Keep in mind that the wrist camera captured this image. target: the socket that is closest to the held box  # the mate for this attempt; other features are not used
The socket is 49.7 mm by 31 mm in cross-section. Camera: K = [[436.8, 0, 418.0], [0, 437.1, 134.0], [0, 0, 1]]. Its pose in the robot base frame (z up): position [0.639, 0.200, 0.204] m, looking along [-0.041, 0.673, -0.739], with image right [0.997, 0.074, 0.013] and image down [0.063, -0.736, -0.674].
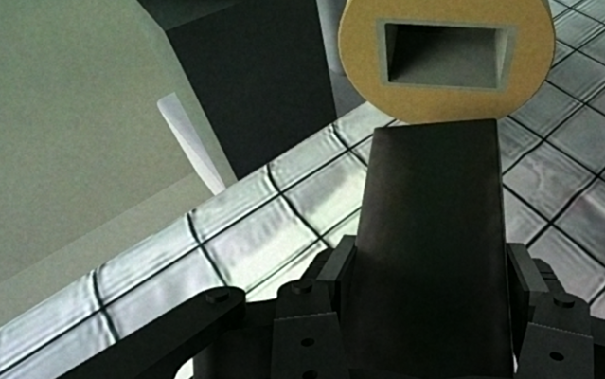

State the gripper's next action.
Twist the held box 11° clockwise, as seen from its rear end. Shift the held box 0.0213 m toward the camera. Then push it straight in.
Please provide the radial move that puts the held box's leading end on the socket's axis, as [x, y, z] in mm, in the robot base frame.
[-0.2, 0.0, 21.3]
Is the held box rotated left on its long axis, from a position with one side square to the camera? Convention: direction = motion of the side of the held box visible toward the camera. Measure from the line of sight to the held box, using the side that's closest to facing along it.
Yes
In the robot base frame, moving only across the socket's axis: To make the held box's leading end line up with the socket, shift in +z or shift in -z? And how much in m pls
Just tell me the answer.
0.0213 m +z
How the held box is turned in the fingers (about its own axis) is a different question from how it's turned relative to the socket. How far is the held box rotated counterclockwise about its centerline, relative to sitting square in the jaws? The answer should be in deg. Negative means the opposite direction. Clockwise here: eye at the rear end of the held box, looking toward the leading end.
11
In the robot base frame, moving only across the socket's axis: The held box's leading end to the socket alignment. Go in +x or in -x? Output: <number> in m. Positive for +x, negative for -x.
-0.0002
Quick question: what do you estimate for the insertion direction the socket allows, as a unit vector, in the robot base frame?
[0.00, 1.00, 0.00]
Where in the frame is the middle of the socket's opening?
[444, 57]
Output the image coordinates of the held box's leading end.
[439, 145]
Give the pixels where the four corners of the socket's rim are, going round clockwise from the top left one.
[384, 22], [510, 29], [498, 88], [387, 82]
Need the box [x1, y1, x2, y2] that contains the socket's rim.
[384, 22, 510, 88]
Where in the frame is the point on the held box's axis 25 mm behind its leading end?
[437, 197]
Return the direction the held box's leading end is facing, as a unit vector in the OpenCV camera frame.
[0.06, -0.74, 0.67]
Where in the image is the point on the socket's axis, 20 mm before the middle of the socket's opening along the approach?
[443, 89]
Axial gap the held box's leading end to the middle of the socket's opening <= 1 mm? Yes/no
No
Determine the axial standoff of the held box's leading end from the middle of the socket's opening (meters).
0.0308
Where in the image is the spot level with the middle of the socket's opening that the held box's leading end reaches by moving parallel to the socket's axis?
[442, 95]
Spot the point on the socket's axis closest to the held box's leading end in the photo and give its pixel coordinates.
[441, 108]
